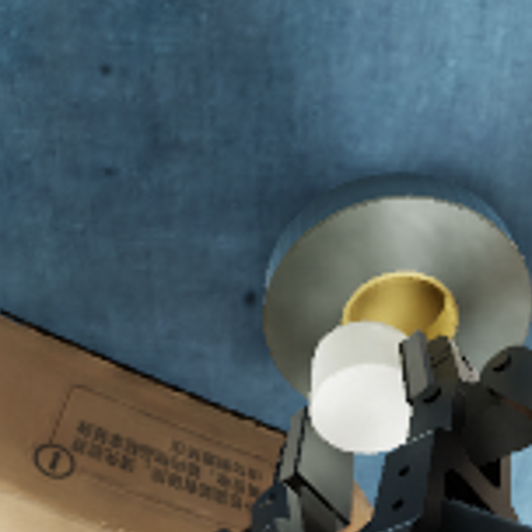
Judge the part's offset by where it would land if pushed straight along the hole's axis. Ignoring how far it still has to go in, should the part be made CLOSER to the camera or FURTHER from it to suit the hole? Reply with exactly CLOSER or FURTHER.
CLOSER

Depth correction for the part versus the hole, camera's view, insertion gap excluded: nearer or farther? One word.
nearer

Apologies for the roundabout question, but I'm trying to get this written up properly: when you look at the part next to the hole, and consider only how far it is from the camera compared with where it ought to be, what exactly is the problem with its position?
It's too far from the camera

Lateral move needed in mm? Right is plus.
13.0 mm

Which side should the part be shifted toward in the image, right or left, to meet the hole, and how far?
Right, 13.0 mm

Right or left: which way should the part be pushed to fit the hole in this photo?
It should be pushed to the right.
